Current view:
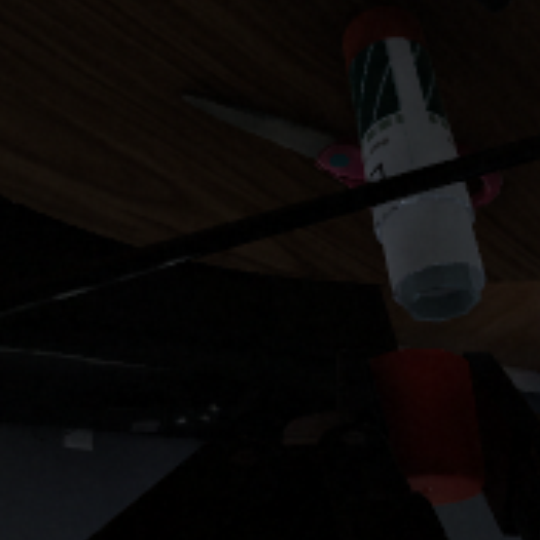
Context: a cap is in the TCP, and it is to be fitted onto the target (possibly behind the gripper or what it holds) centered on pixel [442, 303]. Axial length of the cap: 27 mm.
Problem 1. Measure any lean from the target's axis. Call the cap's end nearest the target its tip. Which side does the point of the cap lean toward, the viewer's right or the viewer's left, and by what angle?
The viewer's right, 4°

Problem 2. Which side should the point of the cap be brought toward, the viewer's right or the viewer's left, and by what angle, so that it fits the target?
The viewer's left, 4°

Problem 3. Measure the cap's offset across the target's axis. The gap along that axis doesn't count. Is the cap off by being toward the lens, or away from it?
Toward the lens, 3 mm.

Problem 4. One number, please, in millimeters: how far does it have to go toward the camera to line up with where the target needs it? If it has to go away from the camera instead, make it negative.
-3 mm

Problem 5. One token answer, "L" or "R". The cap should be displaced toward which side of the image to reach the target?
R

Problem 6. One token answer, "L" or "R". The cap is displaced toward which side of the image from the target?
L

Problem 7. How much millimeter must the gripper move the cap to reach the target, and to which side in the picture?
10 mm to the right
